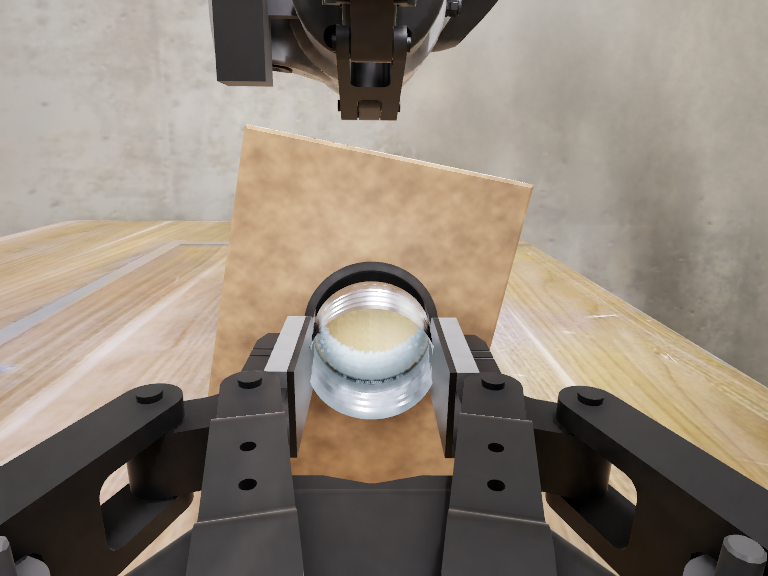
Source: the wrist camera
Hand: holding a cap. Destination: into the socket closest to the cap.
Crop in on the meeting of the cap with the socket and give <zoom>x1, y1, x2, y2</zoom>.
<zoom>270, 230, 510, 470</zoom>
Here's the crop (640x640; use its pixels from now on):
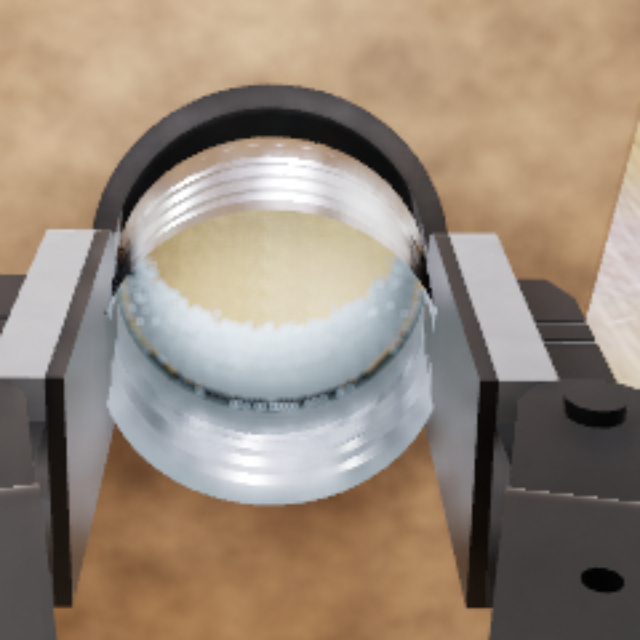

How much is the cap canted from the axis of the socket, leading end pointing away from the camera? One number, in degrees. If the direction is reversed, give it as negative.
-9.5

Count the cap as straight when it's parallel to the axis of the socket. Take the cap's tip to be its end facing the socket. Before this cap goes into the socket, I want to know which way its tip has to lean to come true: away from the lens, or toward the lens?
Away from the lens

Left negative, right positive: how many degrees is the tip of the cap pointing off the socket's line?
1.7°

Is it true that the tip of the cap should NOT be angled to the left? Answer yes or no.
no

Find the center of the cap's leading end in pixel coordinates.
[271, 276]

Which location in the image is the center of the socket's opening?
[270, 259]

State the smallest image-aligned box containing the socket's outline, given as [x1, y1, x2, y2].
[114, 108, 425, 403]

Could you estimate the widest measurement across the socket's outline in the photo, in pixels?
312 px

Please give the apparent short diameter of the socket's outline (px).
294 px

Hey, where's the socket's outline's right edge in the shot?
[425, 248]

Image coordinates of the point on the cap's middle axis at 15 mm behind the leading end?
[271, 346]

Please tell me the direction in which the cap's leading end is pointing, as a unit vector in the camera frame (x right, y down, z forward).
[-0.02, -0.41, 0.91]

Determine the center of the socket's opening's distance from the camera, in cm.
17.1 cm

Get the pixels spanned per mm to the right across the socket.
8.6

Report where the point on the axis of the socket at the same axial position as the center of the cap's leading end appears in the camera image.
[271, 275]

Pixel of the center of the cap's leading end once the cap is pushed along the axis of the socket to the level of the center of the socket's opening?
[270, 260]
